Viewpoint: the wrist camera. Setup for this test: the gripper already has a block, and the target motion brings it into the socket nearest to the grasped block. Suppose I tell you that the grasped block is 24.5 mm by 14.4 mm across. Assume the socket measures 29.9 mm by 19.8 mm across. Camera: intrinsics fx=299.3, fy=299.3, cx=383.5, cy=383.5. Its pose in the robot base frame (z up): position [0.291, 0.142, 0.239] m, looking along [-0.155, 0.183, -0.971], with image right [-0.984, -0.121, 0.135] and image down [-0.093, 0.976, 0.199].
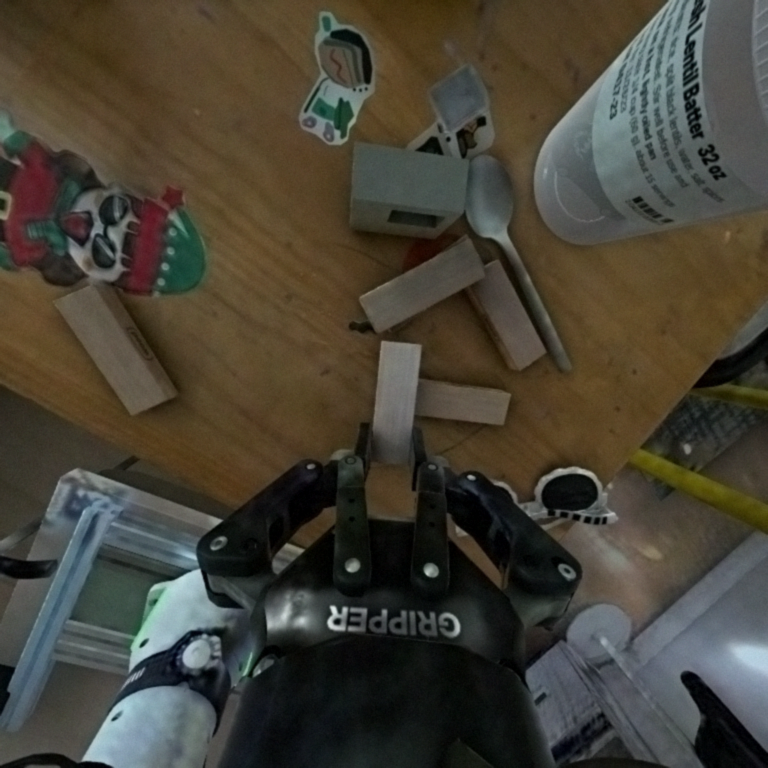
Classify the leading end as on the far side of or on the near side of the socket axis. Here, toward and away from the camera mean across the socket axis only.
Far side

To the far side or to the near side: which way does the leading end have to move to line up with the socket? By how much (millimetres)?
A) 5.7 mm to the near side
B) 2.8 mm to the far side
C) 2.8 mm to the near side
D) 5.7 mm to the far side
C

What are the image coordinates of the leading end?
(401, 342)

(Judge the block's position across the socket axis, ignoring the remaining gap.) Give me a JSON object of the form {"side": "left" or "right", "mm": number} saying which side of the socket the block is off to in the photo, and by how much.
{"side": "left", "mm": 2.0}

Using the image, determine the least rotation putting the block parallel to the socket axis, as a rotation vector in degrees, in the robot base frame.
[-4, 0, 2]

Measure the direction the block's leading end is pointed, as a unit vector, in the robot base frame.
[0.01, -1.00, -0.07]

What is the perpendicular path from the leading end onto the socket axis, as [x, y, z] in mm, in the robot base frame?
[-1.4, -0.1, 3.1]

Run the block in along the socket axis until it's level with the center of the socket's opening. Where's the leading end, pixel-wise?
(411, 221)

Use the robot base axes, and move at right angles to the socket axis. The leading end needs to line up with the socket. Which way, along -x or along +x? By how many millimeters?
1.4 mm -x

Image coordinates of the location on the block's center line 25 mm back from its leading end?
(397, 382)

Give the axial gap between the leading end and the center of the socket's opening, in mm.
69.7

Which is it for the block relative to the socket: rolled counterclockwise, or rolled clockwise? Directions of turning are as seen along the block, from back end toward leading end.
Counterclockwise

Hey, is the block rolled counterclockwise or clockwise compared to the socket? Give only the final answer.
Counterclockwise

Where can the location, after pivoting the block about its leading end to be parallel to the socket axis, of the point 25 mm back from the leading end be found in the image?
(398, 382)

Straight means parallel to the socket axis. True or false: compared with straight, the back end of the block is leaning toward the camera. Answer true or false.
true

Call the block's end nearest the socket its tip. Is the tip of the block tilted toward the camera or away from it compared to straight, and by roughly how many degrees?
Away from the camera, 4°

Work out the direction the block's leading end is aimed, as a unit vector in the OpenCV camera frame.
[0.10, -0.99, -0.12]

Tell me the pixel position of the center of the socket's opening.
(415, 219)

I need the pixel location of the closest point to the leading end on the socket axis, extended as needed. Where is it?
(404, 343)
